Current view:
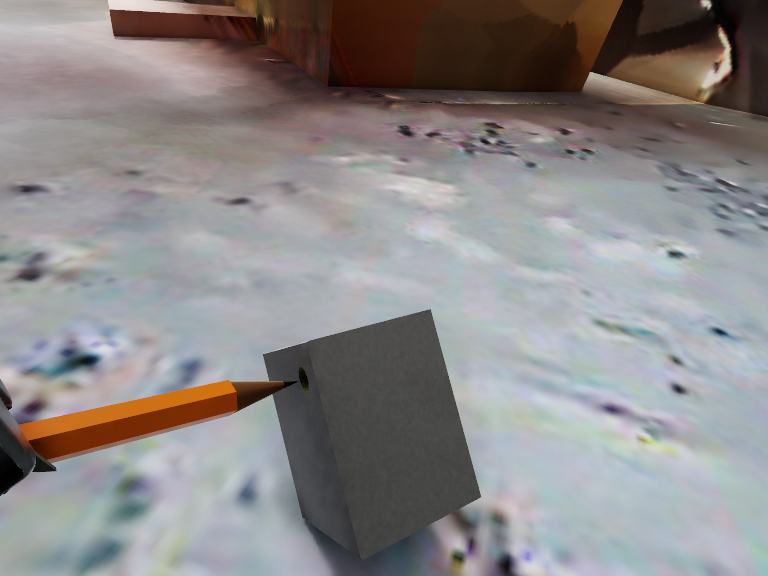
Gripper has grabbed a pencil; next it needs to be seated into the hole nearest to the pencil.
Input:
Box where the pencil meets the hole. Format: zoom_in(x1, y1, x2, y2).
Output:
zoom_in(140, 310, 330, 500)
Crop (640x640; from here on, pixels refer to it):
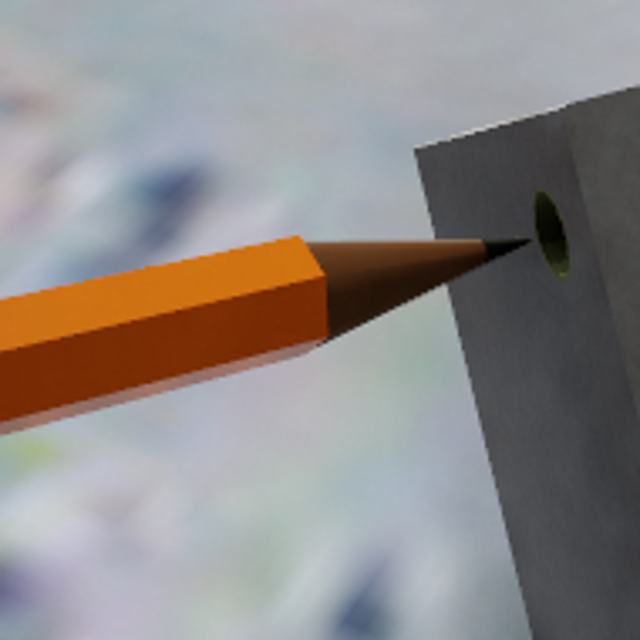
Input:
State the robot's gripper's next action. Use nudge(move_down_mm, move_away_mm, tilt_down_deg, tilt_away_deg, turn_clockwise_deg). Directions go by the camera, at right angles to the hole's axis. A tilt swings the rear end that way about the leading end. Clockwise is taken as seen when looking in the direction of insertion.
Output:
nudge(0.0, -4.6, 3, 14, 0)
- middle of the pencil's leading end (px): (529, 240)
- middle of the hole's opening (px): (550, 234)
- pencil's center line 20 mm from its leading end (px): (256, 306)
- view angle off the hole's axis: 72 degrees
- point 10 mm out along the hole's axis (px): (408, 277)
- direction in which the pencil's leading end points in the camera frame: [0.73, -0.07, 0.68]
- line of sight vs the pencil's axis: 59 degrees
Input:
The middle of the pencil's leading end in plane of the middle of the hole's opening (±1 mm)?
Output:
yes
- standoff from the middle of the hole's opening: 0.1 mm
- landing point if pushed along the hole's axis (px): (531, 239)
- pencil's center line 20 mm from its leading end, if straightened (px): (239, 327)
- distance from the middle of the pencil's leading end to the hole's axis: 4.6 mm
